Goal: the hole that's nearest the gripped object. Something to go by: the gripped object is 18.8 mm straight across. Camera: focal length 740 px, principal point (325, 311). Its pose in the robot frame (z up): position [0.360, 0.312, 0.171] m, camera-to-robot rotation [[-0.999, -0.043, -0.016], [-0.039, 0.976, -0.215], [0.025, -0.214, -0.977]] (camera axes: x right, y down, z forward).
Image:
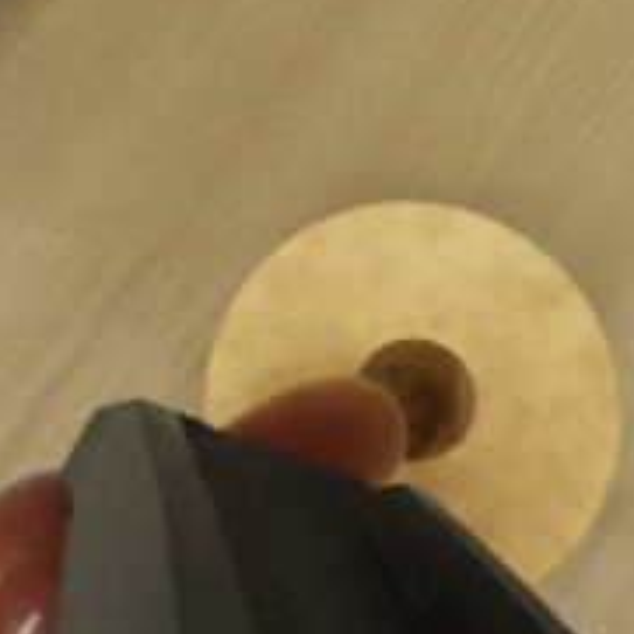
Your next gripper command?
Tilt the gripped object's back end 23 degrees to the right and 14 degrees toward the top of the picture, pivoting on its leading end. Shift the gripped object 10.5 mm to the right and 5.9 mm toward the top of the picture. Then guide it straight in.

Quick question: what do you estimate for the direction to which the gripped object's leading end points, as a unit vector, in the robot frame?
[-0.38, -0.25, -0.89]

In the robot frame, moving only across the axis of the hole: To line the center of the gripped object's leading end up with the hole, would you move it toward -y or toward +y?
-y

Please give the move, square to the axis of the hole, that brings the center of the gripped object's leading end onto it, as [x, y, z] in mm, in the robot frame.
[-10.3, -6.3, 0.0]

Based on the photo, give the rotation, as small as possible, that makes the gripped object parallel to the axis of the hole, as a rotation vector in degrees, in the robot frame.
[15, -23, 0]

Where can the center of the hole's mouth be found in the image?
(414, 398)

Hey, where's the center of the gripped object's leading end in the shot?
(355, 431)

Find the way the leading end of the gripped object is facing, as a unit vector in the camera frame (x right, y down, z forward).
[0.37, -0.04, 0.93]

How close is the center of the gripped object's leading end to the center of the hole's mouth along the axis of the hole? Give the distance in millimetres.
Unclear from nearly end-on: roughly 6 to 20 mm. A look from the side would help.
